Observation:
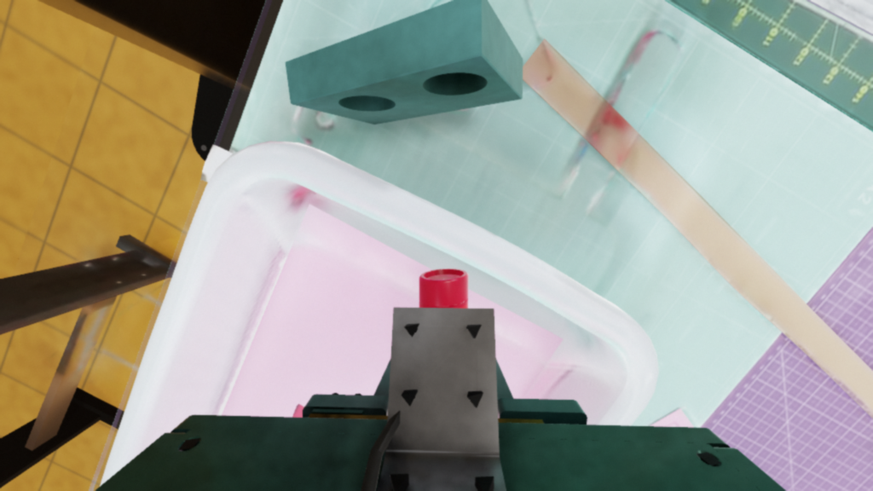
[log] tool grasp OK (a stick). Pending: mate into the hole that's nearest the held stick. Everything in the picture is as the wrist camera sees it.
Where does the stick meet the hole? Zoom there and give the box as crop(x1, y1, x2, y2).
crop(250, 0, 670, 420)
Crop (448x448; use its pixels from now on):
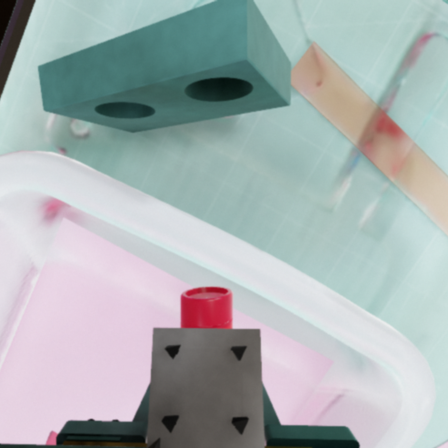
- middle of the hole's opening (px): (218, 90)
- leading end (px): (206, 292)
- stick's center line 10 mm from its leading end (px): (207, 310)
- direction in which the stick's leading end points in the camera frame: [-0.05, -0.99, -0.14]
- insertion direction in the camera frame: [-0.04, -0.98, -0.20]
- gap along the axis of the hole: 93.5 mm
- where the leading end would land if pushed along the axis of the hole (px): (199, 97)
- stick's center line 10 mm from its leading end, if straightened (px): (207, 310)

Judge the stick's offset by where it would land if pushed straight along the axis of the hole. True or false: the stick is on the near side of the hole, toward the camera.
False

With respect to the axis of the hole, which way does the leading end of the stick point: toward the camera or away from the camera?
away
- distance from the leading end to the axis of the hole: 11.9 mm
